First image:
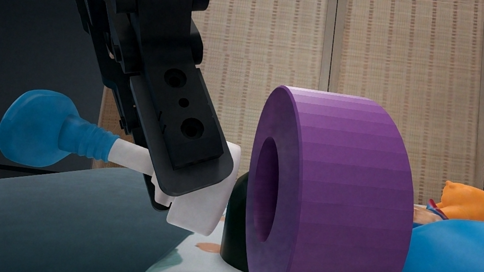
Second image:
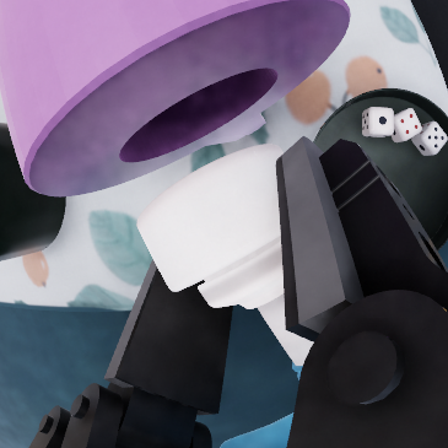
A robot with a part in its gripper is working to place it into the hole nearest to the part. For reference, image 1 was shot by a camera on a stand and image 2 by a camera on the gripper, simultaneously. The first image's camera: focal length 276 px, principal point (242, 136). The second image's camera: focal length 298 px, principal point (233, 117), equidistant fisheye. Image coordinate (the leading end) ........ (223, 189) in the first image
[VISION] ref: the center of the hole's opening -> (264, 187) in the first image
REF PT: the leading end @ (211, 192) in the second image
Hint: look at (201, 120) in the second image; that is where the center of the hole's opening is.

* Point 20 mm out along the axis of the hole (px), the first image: (208, 182)
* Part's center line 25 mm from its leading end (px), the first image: (159, 166)
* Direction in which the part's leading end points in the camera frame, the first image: [0.91, 0.37, 0.17]
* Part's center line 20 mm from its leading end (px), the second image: (259, 271)
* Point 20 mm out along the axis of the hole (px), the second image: (248, 203)
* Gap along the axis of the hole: 14.2 mm
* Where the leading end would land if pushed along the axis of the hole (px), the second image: (180, 135)
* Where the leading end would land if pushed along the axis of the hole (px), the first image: (259, 192)
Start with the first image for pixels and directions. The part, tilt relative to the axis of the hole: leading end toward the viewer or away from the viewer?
Away
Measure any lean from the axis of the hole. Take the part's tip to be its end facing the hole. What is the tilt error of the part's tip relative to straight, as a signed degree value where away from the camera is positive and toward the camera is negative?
+6°
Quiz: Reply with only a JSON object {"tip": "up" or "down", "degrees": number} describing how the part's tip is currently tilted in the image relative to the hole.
{"tip": "down", "degrees": 14}
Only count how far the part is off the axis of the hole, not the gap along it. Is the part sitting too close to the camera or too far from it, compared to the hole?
Too far
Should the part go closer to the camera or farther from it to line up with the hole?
Closer
